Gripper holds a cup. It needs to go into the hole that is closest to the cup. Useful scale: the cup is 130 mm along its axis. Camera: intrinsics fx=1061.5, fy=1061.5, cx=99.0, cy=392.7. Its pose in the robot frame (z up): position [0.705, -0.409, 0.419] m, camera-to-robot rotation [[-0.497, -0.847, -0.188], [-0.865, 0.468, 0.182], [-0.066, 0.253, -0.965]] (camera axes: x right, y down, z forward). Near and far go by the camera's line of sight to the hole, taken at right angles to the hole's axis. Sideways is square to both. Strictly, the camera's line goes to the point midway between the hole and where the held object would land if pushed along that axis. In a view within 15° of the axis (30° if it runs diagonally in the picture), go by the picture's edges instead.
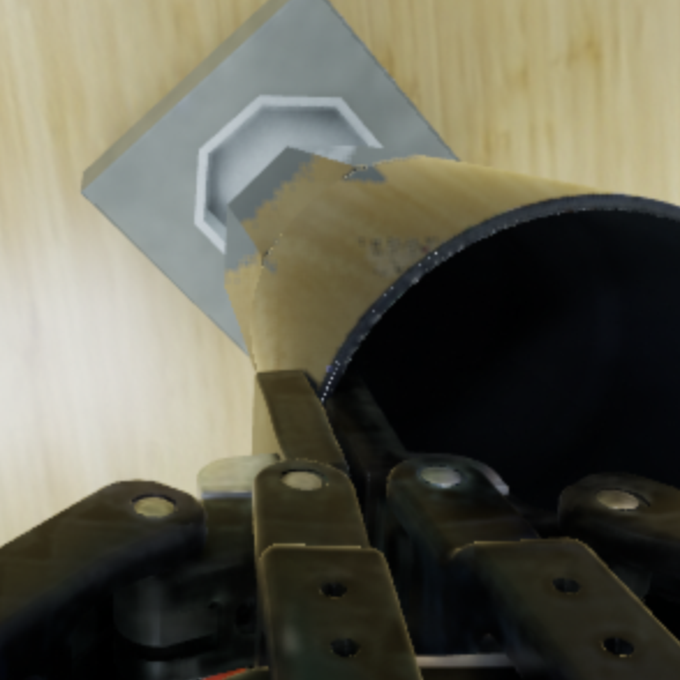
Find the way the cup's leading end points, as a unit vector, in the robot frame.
[0.20, 0.07, -0.98]

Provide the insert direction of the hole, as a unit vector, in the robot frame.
[0.27, -0.12, -0.95]

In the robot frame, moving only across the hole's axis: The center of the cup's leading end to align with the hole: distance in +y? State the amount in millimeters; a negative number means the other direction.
+3.3

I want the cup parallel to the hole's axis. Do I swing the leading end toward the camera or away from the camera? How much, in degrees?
Toward, 6 degrees

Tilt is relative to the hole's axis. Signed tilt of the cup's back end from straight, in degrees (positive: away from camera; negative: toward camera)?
-6°

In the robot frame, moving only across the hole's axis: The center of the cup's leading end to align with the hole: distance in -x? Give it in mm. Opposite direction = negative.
+7.3

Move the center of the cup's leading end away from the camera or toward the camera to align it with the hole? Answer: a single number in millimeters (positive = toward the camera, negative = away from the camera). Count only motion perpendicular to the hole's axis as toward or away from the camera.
-8.0

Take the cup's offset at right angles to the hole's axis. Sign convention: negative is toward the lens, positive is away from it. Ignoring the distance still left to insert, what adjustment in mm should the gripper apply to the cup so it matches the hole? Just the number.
8.0

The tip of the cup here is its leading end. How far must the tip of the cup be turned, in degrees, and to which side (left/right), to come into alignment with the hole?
10 degrees, right

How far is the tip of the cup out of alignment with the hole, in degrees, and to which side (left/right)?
10 degrees, left

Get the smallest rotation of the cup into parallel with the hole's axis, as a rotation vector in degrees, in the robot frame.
[-10, -5, -2]

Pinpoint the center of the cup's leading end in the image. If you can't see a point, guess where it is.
(317, 241)

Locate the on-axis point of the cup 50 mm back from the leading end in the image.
(380, 297)

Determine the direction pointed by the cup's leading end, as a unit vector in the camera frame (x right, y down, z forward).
[-0.09, -0.38, 0.92]

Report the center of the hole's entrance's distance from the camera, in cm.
34.6 cm

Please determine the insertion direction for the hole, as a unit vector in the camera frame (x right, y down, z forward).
[0.03, -0.53, 0.85]

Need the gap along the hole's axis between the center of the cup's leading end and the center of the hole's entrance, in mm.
58.6 mm

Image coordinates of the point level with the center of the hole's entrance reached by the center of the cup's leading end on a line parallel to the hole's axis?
(289, 164)

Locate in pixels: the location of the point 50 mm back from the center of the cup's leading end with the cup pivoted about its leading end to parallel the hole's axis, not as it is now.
(349, 331)
